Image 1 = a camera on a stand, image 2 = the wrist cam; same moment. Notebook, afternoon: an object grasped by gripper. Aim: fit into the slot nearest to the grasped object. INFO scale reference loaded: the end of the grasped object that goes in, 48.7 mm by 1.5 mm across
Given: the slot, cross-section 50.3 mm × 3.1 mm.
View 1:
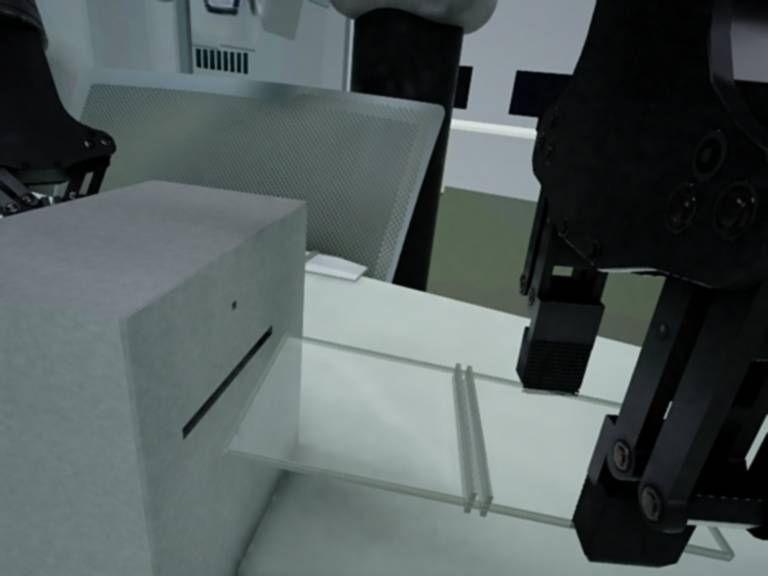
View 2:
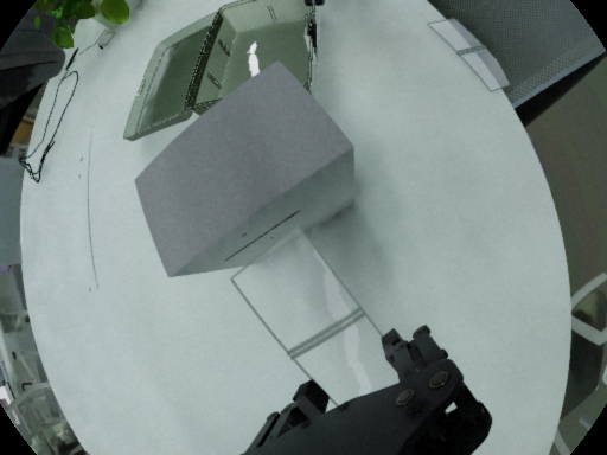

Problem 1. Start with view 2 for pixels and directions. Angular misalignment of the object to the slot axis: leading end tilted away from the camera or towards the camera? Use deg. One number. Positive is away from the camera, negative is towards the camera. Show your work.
If it were straight, the object would be seen about 80° from end-on
It's seen about 83° from end-on
Its rear end leans 83 - 80 = 3° away from the camera, so its leading end points towards the camera
=> -3
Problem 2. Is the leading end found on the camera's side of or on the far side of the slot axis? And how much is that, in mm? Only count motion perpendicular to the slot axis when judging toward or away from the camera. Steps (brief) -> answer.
View 2: leading end at [261, 253], slot at [260, 236]
View 1: leading end at [258, 382], slot at [236, 371]
Let g be the gap along the axis, d the offset away from view 2's camera, and s the offset to the right in view 2
s ≈ -3.6 mm
In view 2 it looks 7.6 mm out along the axis: 0.97 g + 0.23 d = 7.6
In view 1 it looks 1.6 mm across the axis (down is positive): 0.96 d - 0.29 s = 1.6
Solving: g = 7.7 mm, d = 0.6 mm
=> Far side, 0.6 mm
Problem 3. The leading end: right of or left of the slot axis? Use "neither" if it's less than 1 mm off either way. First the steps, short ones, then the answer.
Leading end at [261, 253], slot at [260, 236]
Gap along the axis ≈ 7.7 mm
Pushed straight in, it lands at [254, 240]
Its miss has a component of 6.8 px left
Scale that way ≈ 1.91 px/mm
Offset = 6.8 / 1.91 = 3.6 mm
=> Left
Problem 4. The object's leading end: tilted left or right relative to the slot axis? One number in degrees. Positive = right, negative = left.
-6
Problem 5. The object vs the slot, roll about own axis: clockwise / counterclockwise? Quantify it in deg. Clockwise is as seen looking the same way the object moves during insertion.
Counterclockwise, 2°
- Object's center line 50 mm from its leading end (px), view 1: [451, 423]
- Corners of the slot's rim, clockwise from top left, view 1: [272, 324], [272, 333], [183, 440], [182, 428]
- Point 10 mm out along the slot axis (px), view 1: [272, 378]
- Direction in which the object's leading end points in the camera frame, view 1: [-0.98, -0.21, -0.01]
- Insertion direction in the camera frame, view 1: [-0.98, -0.15, 0.11]
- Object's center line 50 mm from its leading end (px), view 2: [320, 329]
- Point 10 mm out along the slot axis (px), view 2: [269, 253]
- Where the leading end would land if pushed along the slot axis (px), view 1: [229, 377]
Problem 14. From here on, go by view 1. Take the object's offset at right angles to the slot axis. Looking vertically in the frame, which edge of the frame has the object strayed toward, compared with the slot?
The bottom edge
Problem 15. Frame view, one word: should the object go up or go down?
up
